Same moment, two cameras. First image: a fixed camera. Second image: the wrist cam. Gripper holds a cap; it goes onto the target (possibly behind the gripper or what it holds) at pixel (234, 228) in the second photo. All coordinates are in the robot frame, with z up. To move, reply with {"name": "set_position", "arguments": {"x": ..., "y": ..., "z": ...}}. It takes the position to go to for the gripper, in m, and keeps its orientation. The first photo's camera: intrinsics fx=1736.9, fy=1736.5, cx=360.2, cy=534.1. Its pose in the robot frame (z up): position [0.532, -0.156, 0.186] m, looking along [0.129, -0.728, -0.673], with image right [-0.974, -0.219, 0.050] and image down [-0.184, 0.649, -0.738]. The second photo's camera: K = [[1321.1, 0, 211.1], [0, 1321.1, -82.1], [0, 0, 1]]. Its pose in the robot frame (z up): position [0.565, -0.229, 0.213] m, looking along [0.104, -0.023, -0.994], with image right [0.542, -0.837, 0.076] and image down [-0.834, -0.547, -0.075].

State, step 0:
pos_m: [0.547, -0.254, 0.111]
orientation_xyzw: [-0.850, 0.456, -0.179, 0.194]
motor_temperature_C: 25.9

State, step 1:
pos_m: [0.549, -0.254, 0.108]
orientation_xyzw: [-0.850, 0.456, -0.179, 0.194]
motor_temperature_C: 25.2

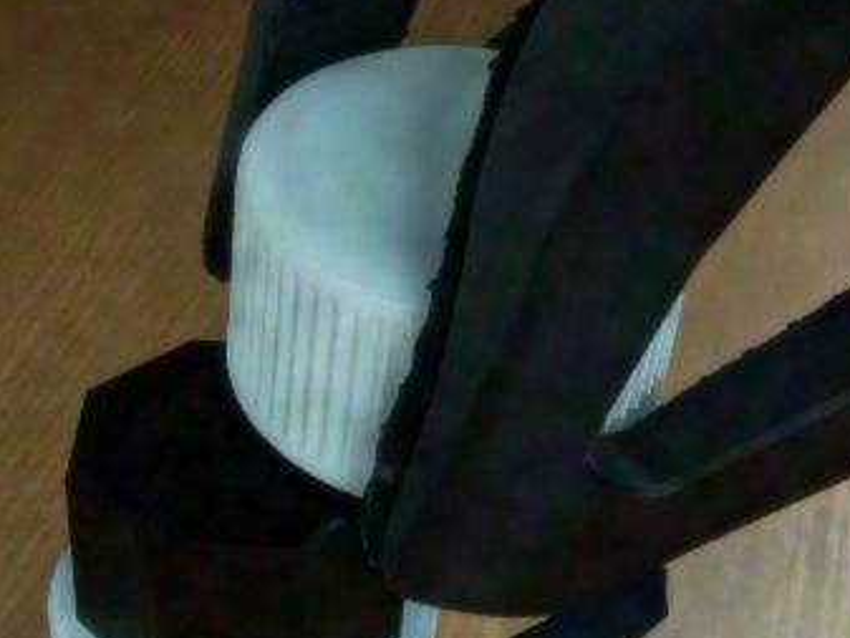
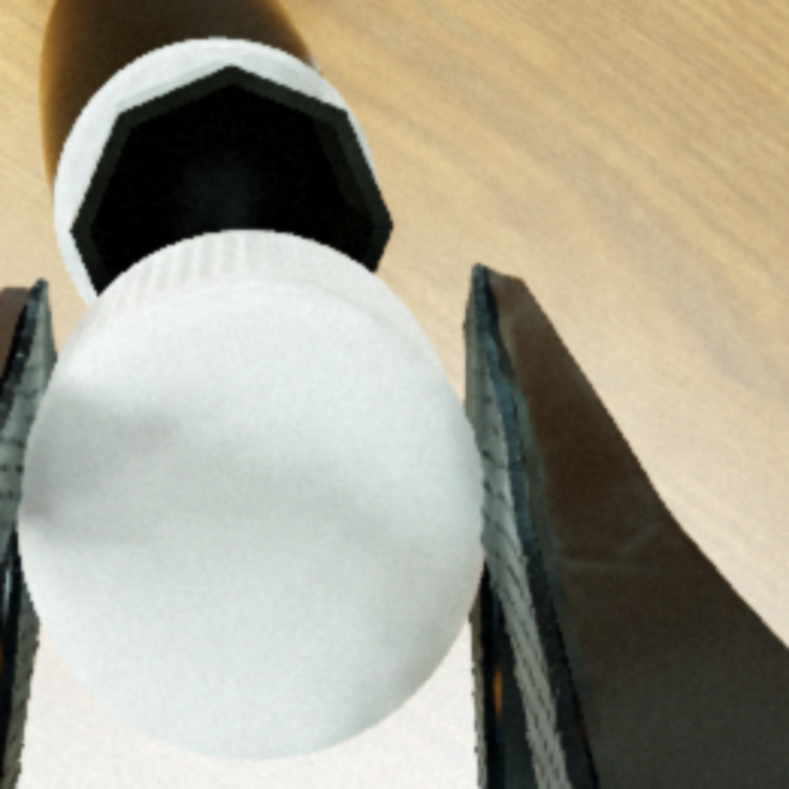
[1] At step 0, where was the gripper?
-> [0.547, -0.254, 0.111]
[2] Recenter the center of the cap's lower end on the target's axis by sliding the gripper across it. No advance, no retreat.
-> {"name": "set_position", "arguments": {"x": 0.561, "y": -0.245, "z": 0.108}}
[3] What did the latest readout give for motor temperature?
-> 25.2 C
